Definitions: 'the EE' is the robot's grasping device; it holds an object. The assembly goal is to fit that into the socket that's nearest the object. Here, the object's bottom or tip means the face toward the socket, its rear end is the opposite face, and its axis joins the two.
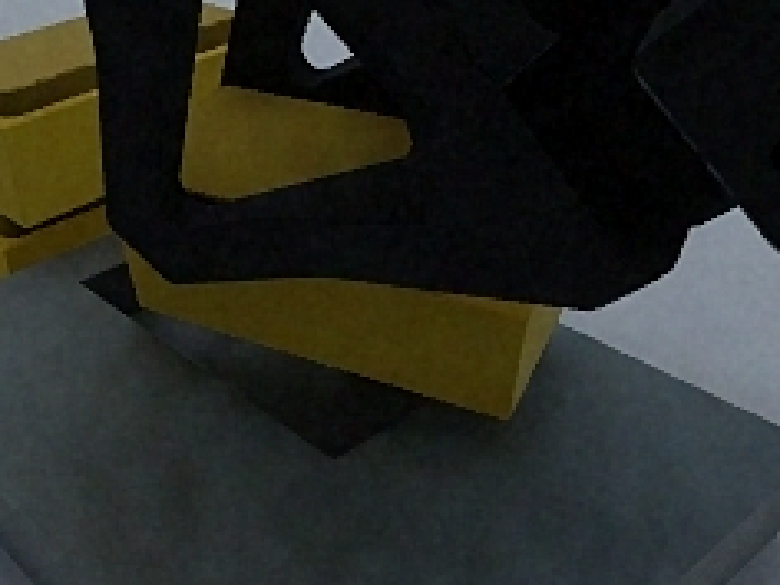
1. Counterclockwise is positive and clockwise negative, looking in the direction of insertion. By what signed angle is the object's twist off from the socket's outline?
+20.4°
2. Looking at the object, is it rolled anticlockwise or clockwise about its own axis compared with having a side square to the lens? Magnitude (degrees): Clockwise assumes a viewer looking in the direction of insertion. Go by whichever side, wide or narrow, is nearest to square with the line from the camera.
clockwise, 26.0 deg
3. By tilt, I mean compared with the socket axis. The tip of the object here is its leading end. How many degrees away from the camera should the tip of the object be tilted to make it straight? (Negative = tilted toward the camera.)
-10.2°
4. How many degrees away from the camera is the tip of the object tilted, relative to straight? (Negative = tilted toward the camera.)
10.2°
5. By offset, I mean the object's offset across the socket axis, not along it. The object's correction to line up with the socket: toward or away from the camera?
Away
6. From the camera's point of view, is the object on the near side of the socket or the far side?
The near side.
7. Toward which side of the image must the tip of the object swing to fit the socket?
Left
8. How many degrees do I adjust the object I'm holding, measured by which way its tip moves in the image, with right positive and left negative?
-3.1°
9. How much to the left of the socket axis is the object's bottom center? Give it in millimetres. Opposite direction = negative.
-13.2
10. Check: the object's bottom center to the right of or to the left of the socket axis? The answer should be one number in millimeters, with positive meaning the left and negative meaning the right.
-13.2
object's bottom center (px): (351,295)
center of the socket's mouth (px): (272,316)
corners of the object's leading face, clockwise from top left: (231,197), (576,282), (507,421), (138,306)
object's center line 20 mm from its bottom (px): (349,188)
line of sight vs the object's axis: 48.7 deg
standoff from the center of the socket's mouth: 6.6 mm
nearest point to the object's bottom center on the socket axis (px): (271,282)
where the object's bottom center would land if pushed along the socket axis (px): (350,329)
